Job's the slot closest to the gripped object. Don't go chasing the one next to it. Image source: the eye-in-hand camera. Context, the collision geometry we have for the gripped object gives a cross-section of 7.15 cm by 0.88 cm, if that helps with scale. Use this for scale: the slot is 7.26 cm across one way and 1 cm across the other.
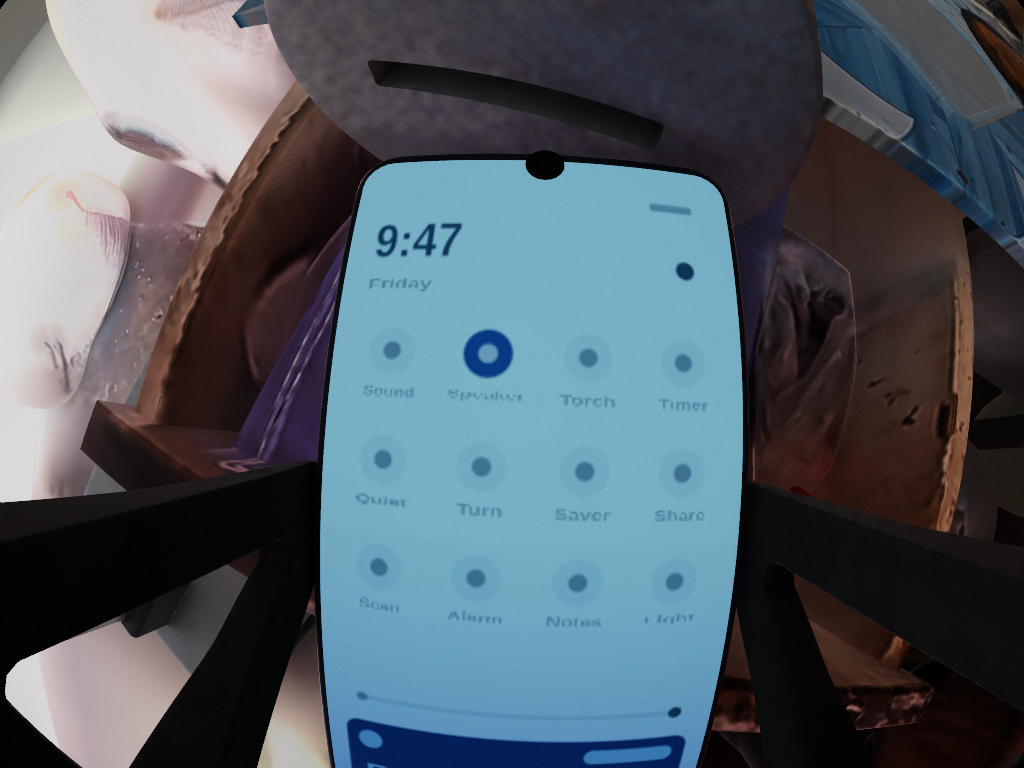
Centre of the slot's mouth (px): (505, 93)
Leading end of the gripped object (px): (544, 164)
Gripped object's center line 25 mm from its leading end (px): (541, 278)
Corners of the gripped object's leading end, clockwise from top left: (379, 154), (709, 167), (695, 191), (391, 178)
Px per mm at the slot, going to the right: 4.4
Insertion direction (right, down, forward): [0.36, -0.93, 0.12]
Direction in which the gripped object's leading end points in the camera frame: [0.05, -0.99, 0.16]
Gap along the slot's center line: 18.9 mm
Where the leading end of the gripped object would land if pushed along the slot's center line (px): (573, 102)
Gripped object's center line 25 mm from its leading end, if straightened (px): (497, 271)
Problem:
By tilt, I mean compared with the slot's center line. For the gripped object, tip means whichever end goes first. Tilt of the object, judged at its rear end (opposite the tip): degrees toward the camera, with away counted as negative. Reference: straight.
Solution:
6.9°
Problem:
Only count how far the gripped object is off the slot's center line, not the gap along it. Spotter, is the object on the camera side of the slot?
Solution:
Yes
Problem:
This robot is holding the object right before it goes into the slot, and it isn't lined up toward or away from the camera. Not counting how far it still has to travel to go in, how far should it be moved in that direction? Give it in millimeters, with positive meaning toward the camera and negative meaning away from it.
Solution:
-7.2 mm
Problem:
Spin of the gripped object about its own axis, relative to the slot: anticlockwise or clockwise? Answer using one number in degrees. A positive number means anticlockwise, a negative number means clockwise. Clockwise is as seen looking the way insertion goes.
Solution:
0.2
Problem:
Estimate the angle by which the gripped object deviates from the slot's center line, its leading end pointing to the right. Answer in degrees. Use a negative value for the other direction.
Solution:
-16.9
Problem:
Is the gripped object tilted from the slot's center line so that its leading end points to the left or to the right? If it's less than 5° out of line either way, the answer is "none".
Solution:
Left
